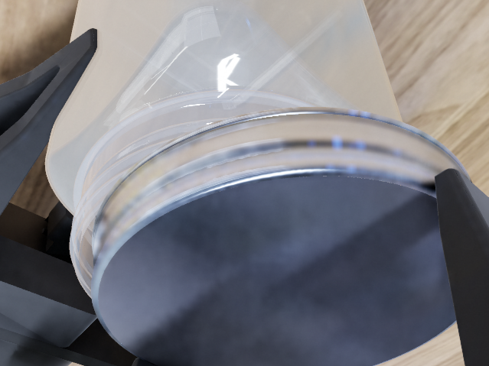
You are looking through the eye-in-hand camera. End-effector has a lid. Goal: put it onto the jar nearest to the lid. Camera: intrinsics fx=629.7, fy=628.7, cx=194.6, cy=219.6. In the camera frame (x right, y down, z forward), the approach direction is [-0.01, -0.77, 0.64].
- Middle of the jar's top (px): (229, 270)
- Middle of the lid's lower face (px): (280, 247)
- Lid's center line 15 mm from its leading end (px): (288, 303)
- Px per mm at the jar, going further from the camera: 2.3
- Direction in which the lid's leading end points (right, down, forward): [-0.03, -0.78, 0.63]
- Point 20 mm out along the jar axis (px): (232, 340)
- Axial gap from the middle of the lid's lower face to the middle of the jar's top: 3.6 mm
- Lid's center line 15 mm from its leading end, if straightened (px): (286, 302)
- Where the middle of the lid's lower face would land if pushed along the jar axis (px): (278, 235)
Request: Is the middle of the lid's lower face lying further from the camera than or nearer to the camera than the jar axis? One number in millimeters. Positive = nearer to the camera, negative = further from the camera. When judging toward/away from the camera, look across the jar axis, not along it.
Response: 12.8
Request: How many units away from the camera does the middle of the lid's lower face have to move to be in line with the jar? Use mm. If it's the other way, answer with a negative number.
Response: 12.8
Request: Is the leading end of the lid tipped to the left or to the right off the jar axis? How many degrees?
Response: Left, 1 deg
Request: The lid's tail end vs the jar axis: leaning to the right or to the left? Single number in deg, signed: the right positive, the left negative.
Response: 1
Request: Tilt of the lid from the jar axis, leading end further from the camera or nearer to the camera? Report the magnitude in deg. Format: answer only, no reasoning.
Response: Nearer, 1 deg
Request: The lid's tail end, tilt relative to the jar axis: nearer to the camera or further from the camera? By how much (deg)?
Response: Further, 1 deg
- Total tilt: 2 deg
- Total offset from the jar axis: 18.0 mm
